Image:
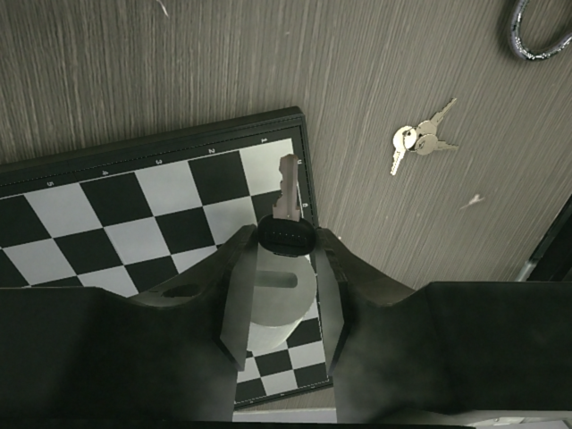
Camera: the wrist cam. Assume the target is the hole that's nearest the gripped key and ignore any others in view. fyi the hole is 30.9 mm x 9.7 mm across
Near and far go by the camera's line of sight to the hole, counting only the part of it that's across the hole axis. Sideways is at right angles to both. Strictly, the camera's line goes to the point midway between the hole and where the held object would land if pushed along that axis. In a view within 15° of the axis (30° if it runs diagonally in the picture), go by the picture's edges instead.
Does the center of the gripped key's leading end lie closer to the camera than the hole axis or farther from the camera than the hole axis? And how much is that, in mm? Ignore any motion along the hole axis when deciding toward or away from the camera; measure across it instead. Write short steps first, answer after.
Leading end at [286, 251], hole at [270, 278]
Gap along the axis ≈ 30.4 mm
Pushed straight in, it lands at [274, 278]
Its miss has a component of 1.5 px farther from the camera
Scale that way ≈ 1.62 px/mm
Offset = 1.5 / 1.62 = 0.9 mm
Answer: 0.9 mm farther
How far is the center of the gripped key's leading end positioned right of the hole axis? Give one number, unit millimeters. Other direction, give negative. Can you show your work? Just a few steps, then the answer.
Leading end at [286, 251], hole at [270, 278]
Gap along the axis ≈ 30.4 mm
Pushed straight in, it lands at [274, 278]
Its miss has a component of 2.8 px right
Scale that way ≈ 1.8 px/mm
Offset = 2.8 / 1.8 = 1.6 mm
Answer: +1.6
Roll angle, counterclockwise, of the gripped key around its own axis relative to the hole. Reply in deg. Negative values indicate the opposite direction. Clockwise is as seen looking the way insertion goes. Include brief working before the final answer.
Across its leading end, its midline runs from [269, 249] to [303, 254]
Matched to the hole, that would run from [269, 252] to [303, 251]
So it's rolled about 12° clockwise
Answer: -12
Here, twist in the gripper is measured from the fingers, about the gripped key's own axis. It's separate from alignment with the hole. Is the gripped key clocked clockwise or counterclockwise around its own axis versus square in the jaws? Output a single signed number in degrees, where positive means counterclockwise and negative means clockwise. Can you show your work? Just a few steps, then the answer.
Across its leading end, its midline runs from [269, 249] to [303, 254]
Square in the fingers, that would run from [269, 251] to [303, 252]
So it's rolled about 9° clockwise
Answer: -9
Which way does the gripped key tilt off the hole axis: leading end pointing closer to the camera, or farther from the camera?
farther
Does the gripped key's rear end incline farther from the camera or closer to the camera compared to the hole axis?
closer
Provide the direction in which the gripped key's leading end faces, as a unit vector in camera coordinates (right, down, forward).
[0.00, 0.59, 0.81]
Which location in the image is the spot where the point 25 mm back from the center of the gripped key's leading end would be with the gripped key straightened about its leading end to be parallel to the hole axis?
[299, 223]
